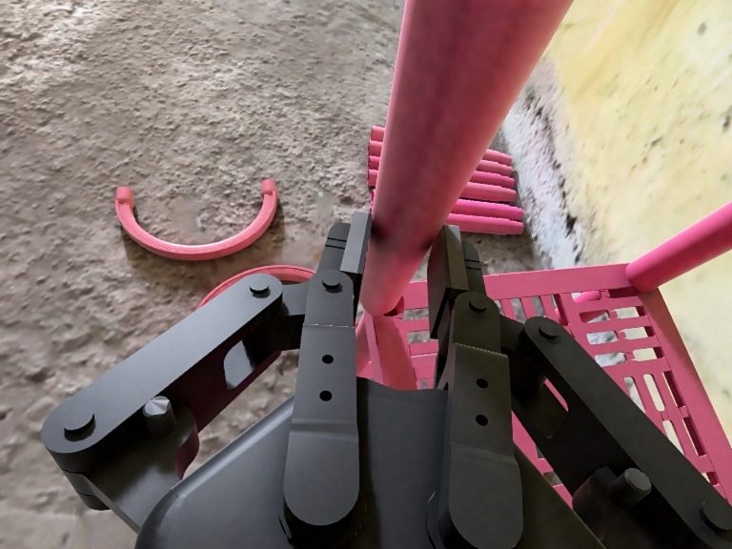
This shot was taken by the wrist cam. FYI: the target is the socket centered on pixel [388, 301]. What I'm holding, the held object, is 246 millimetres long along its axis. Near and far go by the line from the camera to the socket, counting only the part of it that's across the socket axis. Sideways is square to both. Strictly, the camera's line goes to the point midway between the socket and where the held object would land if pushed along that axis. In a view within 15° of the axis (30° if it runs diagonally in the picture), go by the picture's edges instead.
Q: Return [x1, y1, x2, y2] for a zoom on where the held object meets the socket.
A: [310, 240, 420, 350]
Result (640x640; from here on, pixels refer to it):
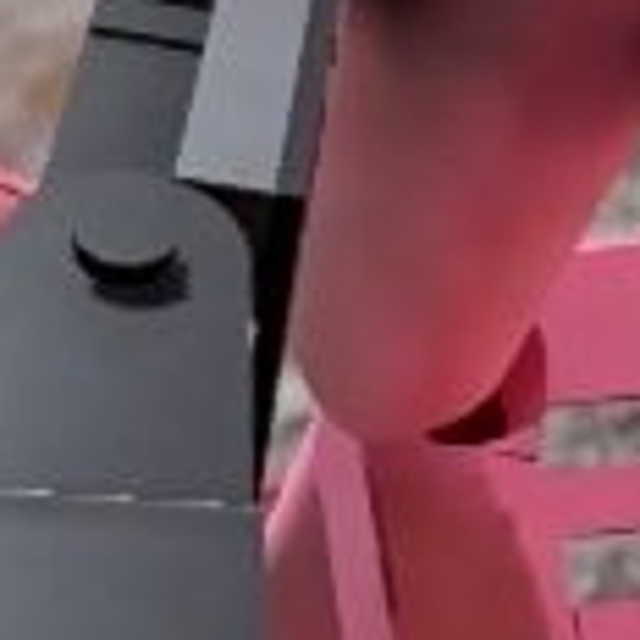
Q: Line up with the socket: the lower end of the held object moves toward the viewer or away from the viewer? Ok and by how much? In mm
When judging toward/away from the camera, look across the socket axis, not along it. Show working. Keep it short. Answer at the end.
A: Lower end at (383, 364), socket at (458, 359)
Gap along the axis ≈ 4.3 mm
Pushed straight in, it lands at (377, 378)
Its miss has a component of 55.4 px toward the viewer
Scale that way ≈ 7.98 px/mm
Offset = 55.4 / 7.98 = 6.9 mm
Answer: 6.9 mm away
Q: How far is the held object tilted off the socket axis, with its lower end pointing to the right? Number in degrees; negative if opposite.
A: 1
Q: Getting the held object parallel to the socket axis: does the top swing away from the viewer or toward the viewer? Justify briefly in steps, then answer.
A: If it were straight, the held object would be seen about 23° from end-on
It's seen about 13° from end-on
Its top leans 23 - 13 = 10° toward the viewer, so its lower end points away from the viewer
Answer: Away
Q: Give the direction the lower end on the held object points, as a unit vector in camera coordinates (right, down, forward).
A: [-0.05, 0.28, 0.96]
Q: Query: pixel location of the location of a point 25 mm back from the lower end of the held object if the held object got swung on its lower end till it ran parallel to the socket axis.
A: (425, 280)
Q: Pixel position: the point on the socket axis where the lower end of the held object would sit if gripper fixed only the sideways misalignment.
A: (466, 345)
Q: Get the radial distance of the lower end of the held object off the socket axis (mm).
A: 10.1
